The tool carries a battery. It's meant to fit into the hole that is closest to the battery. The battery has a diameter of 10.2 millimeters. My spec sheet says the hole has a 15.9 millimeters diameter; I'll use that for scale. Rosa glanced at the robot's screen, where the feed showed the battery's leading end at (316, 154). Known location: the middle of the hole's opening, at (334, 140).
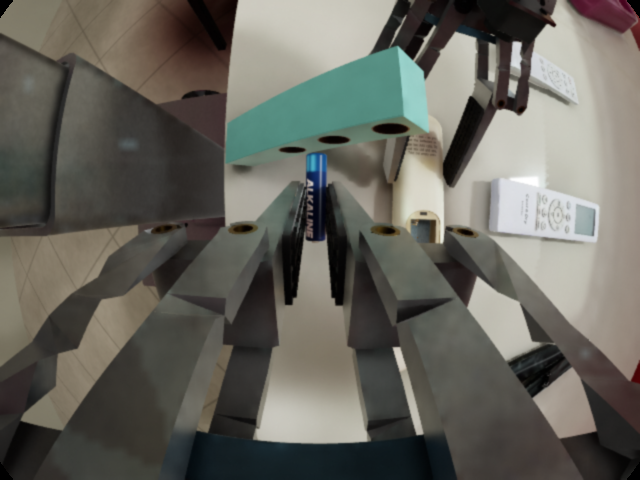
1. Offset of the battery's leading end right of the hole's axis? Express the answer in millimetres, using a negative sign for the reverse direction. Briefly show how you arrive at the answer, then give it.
Leading end at (316, 154), hole at (334, 140)
Gap along the axis ≈ 8.4 mm
Pushed straight in, it lands at (316, 138)
Its miss has a component of 17.3 px left
Scale that way ≈ 1.97 px/mm
Offset = 17.3 / 1.97 = 8.8 mm
Answer: -8.8
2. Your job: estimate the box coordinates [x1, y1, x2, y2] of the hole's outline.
[318, 135, 349, 143]
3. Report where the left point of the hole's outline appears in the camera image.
(318, 140)
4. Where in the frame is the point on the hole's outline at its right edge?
(349, 140)
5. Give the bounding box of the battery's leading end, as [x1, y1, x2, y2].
[306, 152, 326, 156]
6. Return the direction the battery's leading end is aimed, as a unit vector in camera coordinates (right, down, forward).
[0.01, -0.99, -0.12]
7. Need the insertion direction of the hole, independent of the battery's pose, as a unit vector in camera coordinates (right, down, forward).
[0.01, -0.99, -0.11]
